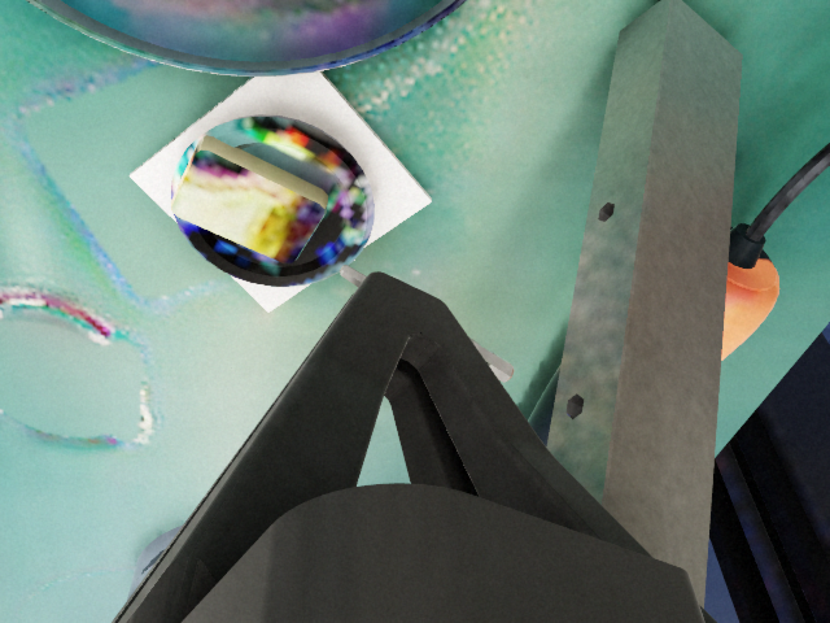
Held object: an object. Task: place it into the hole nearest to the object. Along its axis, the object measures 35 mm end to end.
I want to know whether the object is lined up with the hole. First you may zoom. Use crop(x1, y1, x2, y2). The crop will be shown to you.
crop(450, 300, 630, 480)
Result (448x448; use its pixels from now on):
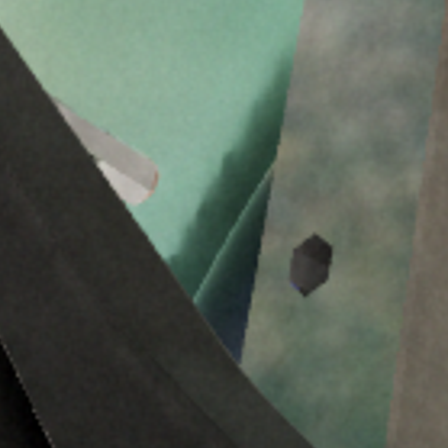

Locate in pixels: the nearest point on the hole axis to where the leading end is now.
(167, 191)

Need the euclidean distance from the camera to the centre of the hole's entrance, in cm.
13.4 cm

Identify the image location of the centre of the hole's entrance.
(310, 264)

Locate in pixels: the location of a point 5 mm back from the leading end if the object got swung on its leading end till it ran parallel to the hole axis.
(94, 157)

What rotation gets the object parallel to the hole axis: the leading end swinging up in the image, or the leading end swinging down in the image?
Up

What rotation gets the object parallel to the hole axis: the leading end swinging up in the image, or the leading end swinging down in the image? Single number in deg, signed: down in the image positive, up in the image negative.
-4

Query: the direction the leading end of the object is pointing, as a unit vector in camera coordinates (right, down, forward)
[0.81, 0.51, 0.28]

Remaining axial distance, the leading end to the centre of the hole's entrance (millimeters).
13.6 mm

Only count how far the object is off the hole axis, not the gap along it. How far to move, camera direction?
2.4 mm toward the camera.

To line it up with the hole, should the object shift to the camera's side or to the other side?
the camera's side

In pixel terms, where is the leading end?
(149, 185)

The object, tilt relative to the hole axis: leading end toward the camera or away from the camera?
Toward

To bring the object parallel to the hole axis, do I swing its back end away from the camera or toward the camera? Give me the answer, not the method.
Toward

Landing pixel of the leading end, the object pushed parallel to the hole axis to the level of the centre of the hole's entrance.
(290, 258)

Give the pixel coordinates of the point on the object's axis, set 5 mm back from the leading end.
(93, 151)
